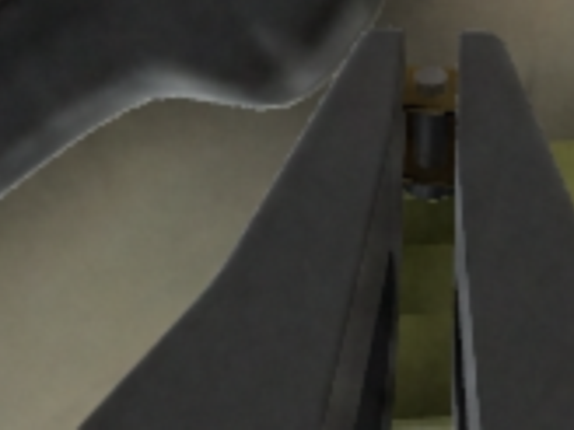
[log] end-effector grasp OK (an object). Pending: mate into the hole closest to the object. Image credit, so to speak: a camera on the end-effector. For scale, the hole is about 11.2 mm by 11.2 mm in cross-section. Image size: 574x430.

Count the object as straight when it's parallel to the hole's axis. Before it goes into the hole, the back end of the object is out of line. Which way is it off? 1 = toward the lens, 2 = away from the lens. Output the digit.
2

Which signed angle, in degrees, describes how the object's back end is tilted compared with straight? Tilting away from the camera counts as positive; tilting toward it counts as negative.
+13°

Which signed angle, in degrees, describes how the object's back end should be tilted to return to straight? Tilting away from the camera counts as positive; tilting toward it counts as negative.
-13°

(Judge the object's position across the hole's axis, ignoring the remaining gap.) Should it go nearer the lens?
No

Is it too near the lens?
Yes

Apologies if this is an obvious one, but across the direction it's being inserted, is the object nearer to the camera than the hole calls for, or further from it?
nearer

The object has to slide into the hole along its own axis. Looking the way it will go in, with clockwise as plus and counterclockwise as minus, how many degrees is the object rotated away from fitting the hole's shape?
+10°

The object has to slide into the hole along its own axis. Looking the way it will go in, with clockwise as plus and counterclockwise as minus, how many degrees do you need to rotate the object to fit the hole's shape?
-10°
